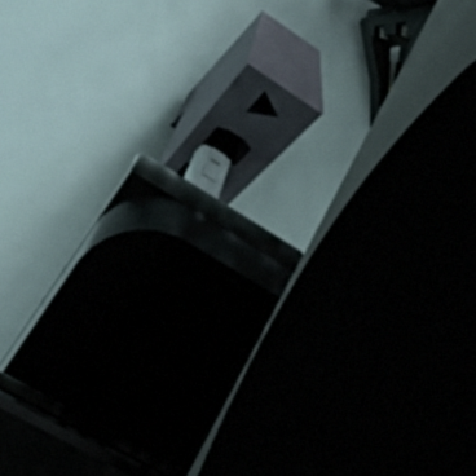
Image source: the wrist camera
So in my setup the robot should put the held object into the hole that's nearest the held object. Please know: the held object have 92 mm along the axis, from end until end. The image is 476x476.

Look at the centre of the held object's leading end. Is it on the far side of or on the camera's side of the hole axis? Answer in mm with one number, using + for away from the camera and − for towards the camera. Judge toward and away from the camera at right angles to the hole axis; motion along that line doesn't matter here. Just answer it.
2.9
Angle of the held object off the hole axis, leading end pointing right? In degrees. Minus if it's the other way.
4
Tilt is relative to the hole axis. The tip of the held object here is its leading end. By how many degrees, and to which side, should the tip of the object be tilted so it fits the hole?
4° to the left
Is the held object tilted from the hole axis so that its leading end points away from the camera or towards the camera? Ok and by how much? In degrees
towards, 12°
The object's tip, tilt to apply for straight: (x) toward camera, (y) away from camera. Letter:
y
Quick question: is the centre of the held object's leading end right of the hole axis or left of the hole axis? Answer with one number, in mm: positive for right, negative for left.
-3.4
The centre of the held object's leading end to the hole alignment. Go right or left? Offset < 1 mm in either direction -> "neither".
right
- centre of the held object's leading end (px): (213, 156)
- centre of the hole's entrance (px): (227, 145)
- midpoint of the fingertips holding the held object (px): (192, 211)
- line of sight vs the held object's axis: 56°
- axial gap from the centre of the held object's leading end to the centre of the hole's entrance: 3.6 mm
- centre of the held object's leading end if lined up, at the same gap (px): (225, 153)
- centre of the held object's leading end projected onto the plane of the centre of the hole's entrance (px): (215, 149)
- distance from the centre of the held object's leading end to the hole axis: 4.4 mm
